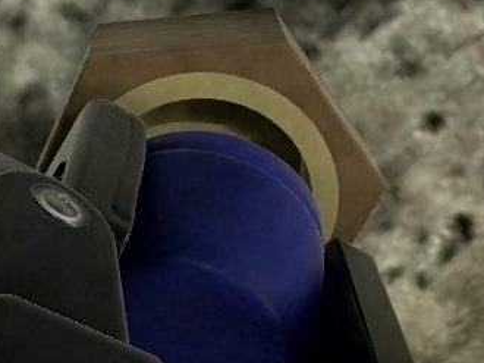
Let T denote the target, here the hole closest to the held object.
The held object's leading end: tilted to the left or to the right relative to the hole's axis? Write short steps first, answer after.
Leading end at (208, 219)
20 mm back along its center line: (178, 329)
If it were straight, that would be at (214, 299)
The difference has a component of 38.1 px to the left
At about 8.81 px/mm, that's 38.1 / 8.81 = 4.3 mm
Its back end leans asin(4.3 / 20) = 12° that way, so its leading end points to the right
Answer: right
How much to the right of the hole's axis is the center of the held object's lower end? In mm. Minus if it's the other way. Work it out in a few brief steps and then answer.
Leading end at (208, 219), hole at (200, 204)
Gap along the axis ≈ 12.7 mm
Pushed straight in, it lands at (206, 179)
Its miss has a component of 7.1 px to the right
Scale that way ≈ 6.87 px/mm
Offset = 7.1 / 6.87 = 1.0 mm
Answer: 1.0
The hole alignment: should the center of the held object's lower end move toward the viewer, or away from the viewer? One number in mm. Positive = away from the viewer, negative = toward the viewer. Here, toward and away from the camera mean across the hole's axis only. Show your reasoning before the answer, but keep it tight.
Leading end at (208, 219), hole at (200, 204)
Gap along the axis ≈ 12.7 mm
Pushed straight in, it lands at (206, 179)
Its miss has a component of 24.2 px toward the viewer
Scale that way ≈ 6.24 px/mm
Offset = 24.2 / 6.24 = 3.9 mm
Answer: 3.9
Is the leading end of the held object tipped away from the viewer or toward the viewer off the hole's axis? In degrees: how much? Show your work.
Leading end at (208, 219)
20 mm back along its center line: (178, 329)
If it were straight, that would be at (214, 299)
The difference has a component of 32.8 px away from the viewer
At about 7.56 px/mm, that's 32.8 / 7.56 = 4.3 mm
Its back end leans asin(4.3 / 20) = 12° that way, so its leading end points toward the viewer
Answer: 12° toward
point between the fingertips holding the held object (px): (194, 240)
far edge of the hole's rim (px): (206, 301)
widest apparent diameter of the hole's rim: 224 px
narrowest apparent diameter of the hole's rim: 202 px
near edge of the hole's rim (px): (193, 98)
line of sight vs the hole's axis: 26°
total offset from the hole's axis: 4.0 mm
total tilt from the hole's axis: 18°
